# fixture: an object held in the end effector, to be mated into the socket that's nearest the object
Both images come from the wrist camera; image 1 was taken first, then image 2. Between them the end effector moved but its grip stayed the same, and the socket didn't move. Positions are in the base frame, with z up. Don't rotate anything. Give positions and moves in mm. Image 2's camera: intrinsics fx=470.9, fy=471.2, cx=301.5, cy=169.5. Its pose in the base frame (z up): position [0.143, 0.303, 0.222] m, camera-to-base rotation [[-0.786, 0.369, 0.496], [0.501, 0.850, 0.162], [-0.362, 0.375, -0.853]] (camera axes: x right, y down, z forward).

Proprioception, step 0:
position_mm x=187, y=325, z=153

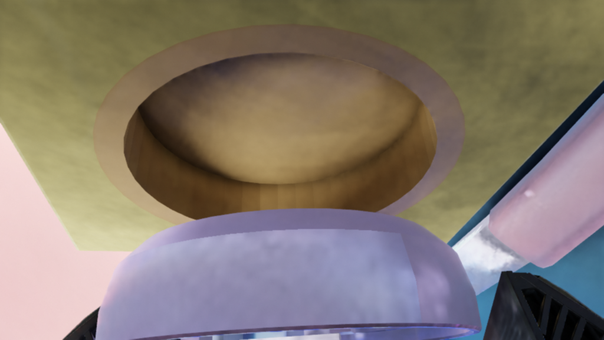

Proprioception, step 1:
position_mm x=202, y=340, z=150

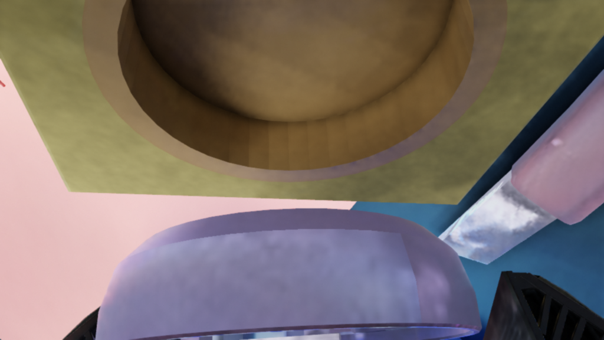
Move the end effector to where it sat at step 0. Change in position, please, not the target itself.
x=-15, y=-15, z=3
